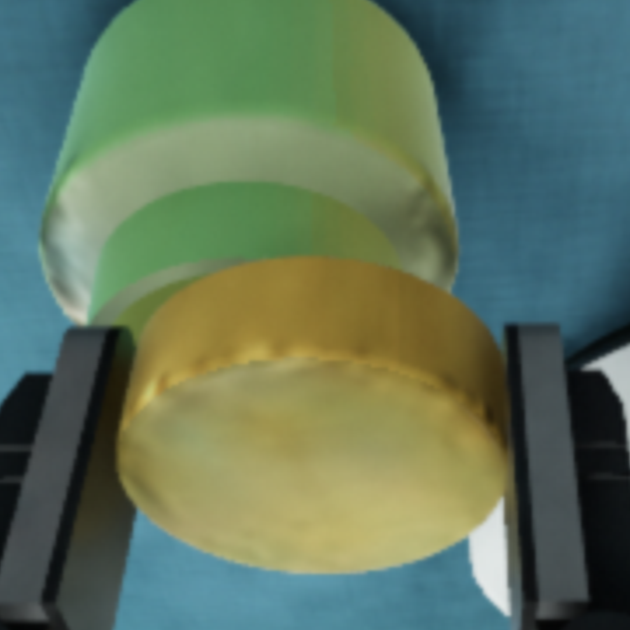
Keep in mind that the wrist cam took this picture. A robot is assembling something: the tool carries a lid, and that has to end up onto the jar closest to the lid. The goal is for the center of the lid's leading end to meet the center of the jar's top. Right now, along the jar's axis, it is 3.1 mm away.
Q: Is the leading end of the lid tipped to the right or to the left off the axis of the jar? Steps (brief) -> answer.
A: Leading end at (321, 379)
10 mm back along its center line: (316, 445)
If it were straight, that would be at (321, 445)
The difference has a component of 5.1 px to the left
At about 8.21 px/mm, that's 5.1 / 8.21 = 0.6 mm
Its tail end leans asin(0.6 / 10) = 3° that way, so its leading end points to the right
Final answer: right

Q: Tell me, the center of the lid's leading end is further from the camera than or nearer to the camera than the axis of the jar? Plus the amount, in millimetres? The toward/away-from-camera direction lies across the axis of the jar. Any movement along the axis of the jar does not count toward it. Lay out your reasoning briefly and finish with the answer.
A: Leading end at (321, 379), jar at (247, 366)
Gap along the axis ≈ 3.1 mm
Pushed straight on, it lands at (321, 360)
Its miss has a component of 7.0 px nearer to the camera
Scale that way ≈ 4.73 px/mm
Offset = 7.0 / 4.73 = 1.5 mm
Final answer: nearer, 1.5 mm
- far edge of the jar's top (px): (248, 458)
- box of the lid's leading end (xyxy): [136, 254, 503, 480]
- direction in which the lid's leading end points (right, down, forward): [0.00, -0.70, 0.71]
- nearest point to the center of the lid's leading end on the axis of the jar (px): (246, 386)
